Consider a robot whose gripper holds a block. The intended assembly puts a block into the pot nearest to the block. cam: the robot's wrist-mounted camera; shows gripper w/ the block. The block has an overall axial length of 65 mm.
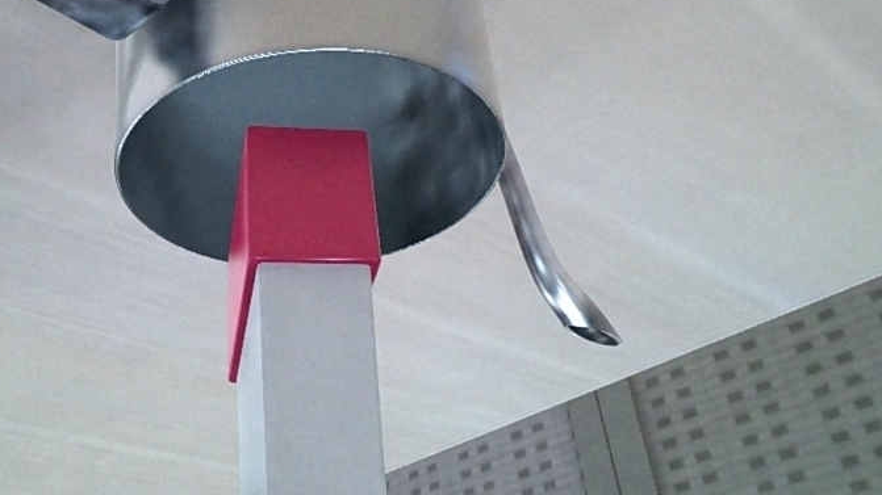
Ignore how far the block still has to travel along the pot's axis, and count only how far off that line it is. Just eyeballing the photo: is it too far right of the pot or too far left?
It's too far left.
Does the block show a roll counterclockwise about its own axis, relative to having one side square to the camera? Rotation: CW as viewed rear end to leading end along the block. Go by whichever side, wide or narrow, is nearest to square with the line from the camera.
no
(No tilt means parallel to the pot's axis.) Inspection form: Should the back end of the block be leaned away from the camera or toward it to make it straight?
The back end should be leaned 2.3° away from the camera.
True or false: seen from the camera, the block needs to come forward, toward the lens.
False
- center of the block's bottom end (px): [292, 201]
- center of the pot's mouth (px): [313, 174]
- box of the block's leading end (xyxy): [227, 124, 368, 265]
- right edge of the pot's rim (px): [501, 161]
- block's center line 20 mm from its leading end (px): [297, 314]
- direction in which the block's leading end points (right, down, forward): [-0.07, -0.77, 0.63]
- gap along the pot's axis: 5.4 mm
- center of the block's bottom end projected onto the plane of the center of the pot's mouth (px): [290, 173]
